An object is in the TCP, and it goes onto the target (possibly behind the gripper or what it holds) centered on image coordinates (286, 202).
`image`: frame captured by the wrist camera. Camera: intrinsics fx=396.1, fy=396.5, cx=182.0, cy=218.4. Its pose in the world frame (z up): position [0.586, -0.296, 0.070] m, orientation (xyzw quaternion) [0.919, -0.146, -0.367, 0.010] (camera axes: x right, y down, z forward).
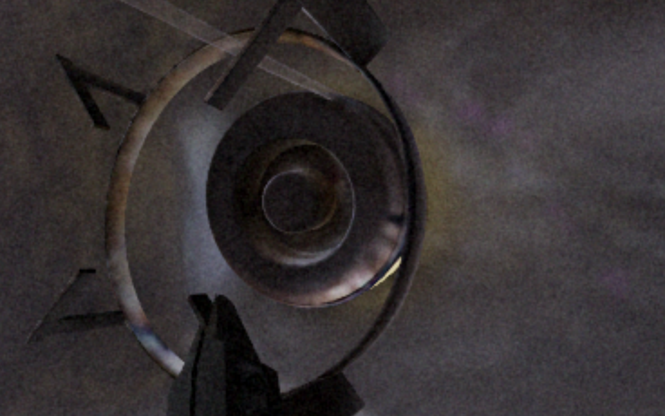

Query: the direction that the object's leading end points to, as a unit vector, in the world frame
[-0.05, -0.20, -0.98]

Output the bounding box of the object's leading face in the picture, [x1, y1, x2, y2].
[122, 39, 425, 394]

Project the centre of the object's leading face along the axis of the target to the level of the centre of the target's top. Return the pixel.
(286, 201)

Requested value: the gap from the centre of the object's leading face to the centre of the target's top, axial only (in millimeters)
64.1

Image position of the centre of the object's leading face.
(229, 213)

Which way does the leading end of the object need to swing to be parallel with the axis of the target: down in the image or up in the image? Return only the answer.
Up

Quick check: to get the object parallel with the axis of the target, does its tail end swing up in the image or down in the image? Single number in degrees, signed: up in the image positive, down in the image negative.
-12

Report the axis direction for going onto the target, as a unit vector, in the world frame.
[0.00, 0.00, -1.00]

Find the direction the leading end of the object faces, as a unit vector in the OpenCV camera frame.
[0.68, 0.09, 0.73]
